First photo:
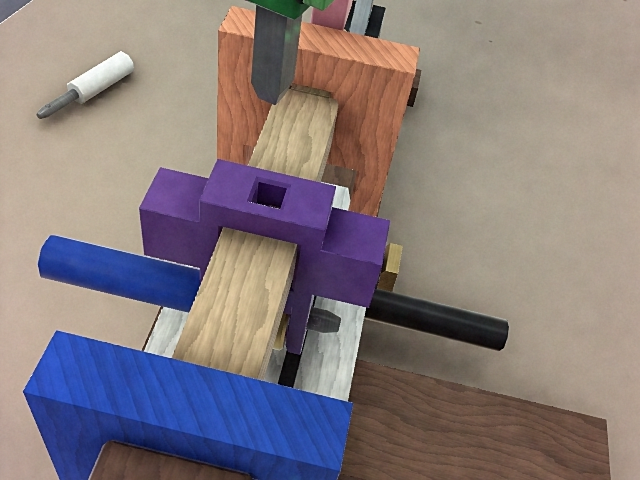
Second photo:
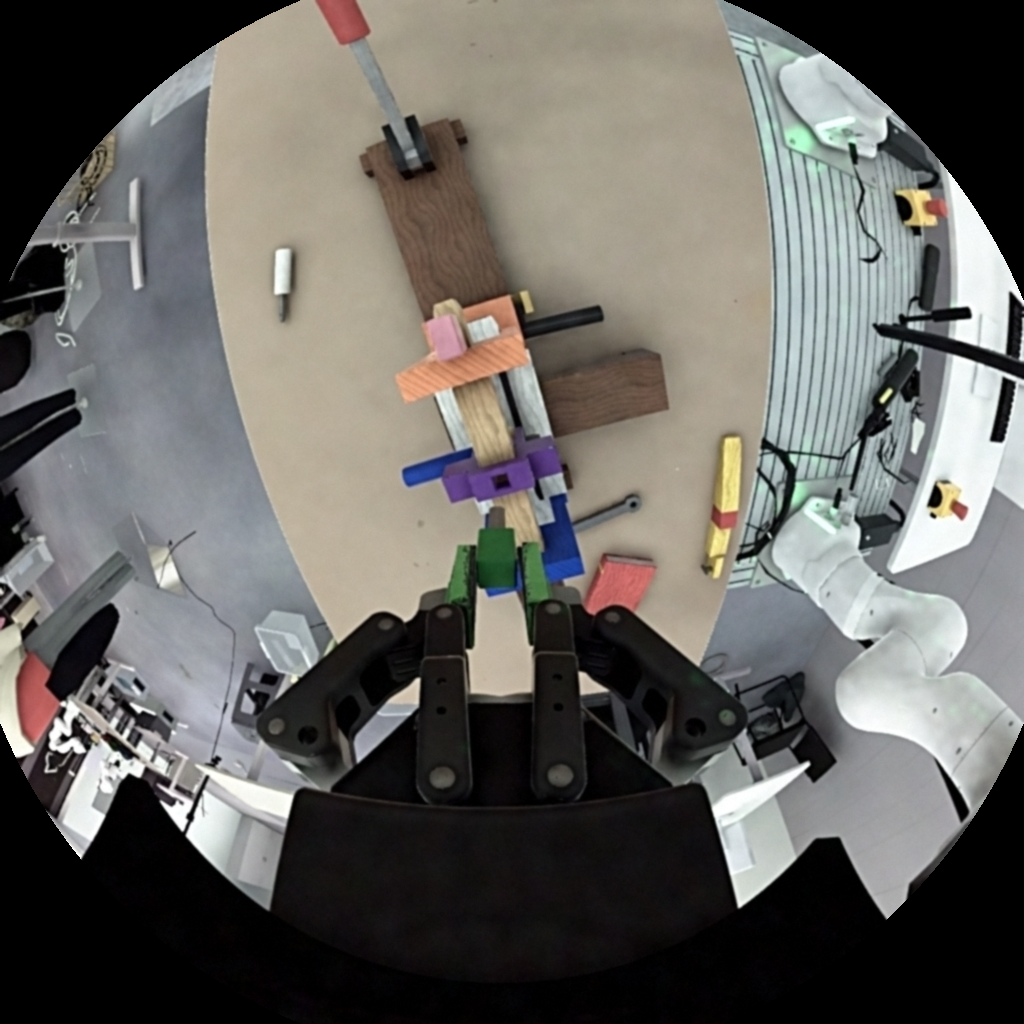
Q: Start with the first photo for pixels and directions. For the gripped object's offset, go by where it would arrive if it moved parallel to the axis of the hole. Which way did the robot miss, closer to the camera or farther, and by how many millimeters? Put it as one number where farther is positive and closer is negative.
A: +1.0 mm
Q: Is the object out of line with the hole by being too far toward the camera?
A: No
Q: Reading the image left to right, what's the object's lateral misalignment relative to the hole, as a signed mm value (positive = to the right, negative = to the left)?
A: -1.8 mm
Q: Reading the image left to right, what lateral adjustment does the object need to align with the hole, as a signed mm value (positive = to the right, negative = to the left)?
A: +1.8 mm
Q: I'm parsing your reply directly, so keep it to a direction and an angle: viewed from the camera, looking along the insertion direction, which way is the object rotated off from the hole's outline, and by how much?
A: clockwise 15.7°
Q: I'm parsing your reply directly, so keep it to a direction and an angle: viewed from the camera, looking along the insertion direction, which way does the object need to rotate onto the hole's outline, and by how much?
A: counterclockwise 15.7°
